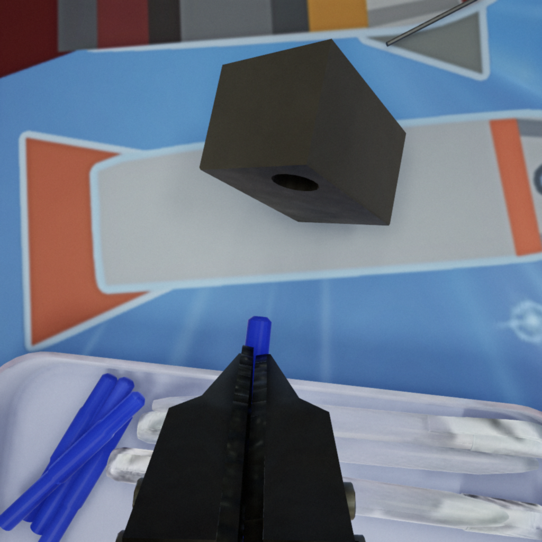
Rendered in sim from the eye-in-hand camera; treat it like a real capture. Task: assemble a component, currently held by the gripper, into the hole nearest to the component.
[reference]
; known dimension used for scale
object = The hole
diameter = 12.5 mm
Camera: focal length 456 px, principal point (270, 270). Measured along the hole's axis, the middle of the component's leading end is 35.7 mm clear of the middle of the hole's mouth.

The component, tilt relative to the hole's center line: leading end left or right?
left
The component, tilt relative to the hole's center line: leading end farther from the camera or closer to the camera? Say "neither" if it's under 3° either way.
neither
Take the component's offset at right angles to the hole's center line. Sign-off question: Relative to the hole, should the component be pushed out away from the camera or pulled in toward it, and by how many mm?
Out away from the camera, 1.6 mm
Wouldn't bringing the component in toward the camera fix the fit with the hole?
No
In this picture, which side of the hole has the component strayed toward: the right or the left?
It has strayed toward the left.
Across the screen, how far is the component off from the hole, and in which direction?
1.9 mm to the left
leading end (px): (260, 316)
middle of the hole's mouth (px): (295, 182)
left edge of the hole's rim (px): (271, 178)
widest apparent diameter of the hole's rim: 48 px
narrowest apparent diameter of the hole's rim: 14 px
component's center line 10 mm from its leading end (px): (256, 356)
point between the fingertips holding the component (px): (255, 358)
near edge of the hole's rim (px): (296, 175)
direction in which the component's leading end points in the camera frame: [0.10, -0.99, 0.09]
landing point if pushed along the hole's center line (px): (288, 179)
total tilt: 5°
